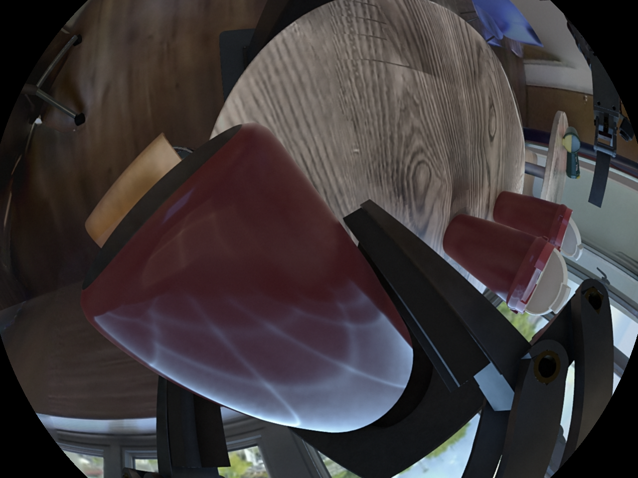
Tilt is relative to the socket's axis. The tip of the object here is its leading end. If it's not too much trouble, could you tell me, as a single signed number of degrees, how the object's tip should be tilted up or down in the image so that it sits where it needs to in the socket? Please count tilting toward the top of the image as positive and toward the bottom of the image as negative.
+7°

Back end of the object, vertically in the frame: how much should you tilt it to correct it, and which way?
7°, down

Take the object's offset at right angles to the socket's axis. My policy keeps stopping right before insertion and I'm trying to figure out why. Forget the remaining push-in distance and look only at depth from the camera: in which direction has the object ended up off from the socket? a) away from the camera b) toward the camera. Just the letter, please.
a

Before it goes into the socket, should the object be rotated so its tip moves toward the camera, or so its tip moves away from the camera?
It should be rotated so its tip moves toward the camera.
